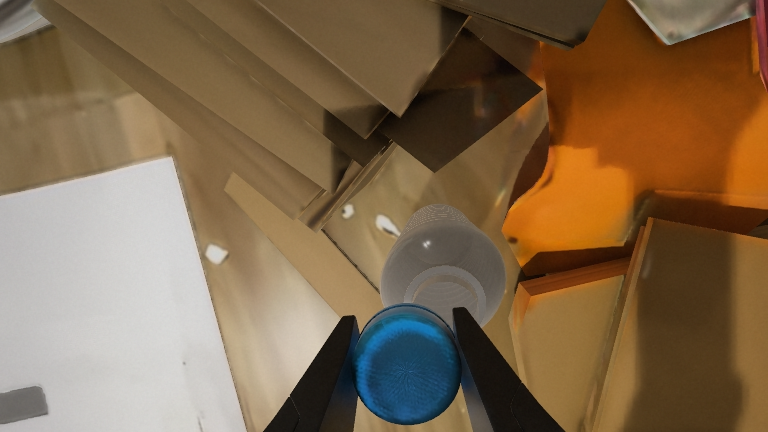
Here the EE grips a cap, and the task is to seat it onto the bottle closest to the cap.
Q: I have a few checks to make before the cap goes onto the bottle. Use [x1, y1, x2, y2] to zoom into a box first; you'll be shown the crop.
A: [310, 190, 550, 430]
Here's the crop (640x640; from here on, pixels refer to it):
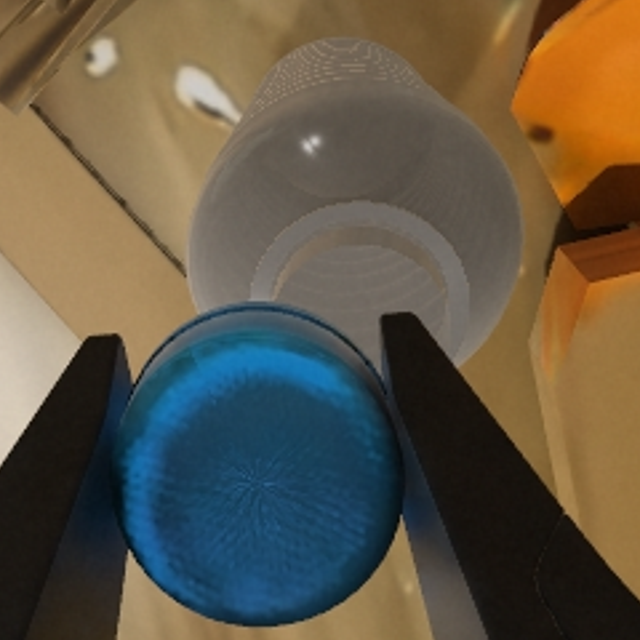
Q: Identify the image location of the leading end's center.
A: (259, 437)
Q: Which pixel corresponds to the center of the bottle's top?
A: (360, 331)
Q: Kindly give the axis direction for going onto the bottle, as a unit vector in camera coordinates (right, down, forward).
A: [0.07, -0.13, 0.99]
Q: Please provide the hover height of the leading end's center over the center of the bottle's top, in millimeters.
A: 32.6 mm
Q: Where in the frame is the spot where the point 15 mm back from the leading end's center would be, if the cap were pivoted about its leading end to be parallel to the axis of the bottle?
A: (258, 502)
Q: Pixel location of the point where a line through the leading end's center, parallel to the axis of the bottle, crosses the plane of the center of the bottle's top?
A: (262, 337)
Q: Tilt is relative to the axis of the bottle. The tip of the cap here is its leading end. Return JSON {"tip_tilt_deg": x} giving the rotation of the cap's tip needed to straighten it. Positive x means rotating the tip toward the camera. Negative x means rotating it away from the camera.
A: {"tip_tilt_deg": 9.3}
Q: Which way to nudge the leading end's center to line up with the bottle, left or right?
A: Right
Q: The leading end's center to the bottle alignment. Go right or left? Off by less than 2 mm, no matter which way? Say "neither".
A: Right
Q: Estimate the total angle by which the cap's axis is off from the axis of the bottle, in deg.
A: 9.3°
